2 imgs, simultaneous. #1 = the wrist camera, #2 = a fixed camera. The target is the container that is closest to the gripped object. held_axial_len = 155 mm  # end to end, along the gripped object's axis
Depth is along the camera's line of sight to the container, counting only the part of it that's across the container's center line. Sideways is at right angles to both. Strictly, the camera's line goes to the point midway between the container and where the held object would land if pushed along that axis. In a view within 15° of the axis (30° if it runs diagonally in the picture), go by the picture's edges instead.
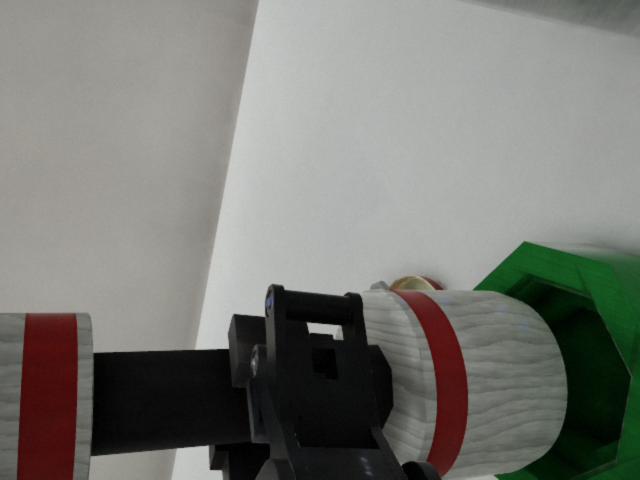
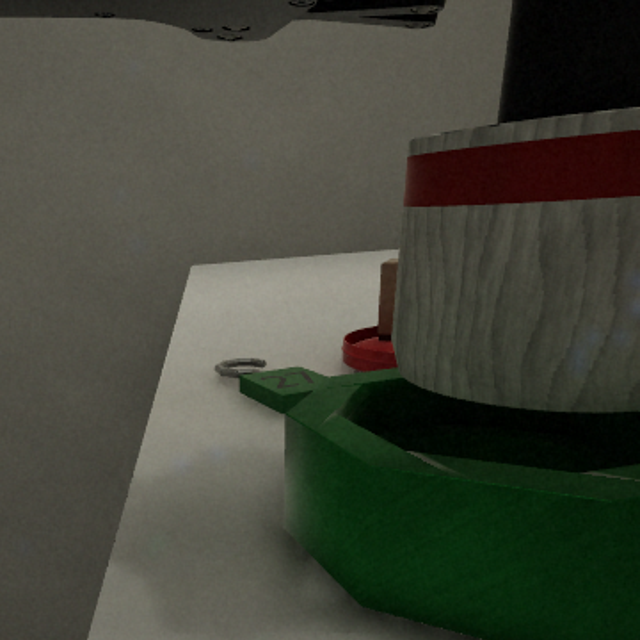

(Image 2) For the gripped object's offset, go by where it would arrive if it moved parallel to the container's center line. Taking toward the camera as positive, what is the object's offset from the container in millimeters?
-7.5 mm
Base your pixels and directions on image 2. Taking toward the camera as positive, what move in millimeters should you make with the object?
7.5 mm
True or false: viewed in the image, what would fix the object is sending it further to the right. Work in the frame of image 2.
False
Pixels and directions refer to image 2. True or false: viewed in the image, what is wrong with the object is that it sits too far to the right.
True
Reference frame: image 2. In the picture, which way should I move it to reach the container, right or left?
left
